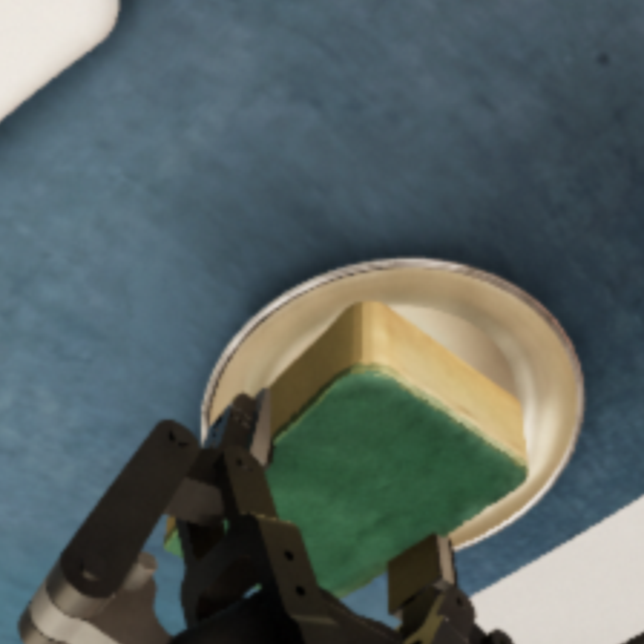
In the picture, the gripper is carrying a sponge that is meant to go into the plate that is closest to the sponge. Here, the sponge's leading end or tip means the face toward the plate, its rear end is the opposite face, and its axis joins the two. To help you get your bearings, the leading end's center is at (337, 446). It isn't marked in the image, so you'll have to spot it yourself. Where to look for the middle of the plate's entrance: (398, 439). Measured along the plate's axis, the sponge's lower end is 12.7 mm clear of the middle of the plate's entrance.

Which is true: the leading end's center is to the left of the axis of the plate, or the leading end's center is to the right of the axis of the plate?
Left
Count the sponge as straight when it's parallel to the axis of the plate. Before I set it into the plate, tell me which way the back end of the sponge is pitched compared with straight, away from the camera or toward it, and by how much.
Away from the camera by 7°
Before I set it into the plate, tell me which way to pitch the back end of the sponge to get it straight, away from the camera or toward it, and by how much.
Toward the camera by 7°
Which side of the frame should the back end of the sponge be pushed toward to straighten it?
Right
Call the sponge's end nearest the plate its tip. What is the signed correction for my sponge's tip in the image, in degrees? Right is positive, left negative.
-6°
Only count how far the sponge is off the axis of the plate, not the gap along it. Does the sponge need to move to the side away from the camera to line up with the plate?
Yes
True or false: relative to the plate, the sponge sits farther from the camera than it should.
False
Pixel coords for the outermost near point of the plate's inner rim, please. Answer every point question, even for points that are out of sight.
(378, 270)
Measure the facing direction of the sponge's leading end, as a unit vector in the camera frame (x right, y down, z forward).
[0.02, -0.79, 0.62]
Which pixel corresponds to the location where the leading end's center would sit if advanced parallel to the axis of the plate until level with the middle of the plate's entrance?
(335, 423)
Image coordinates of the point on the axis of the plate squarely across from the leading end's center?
(403, 463)
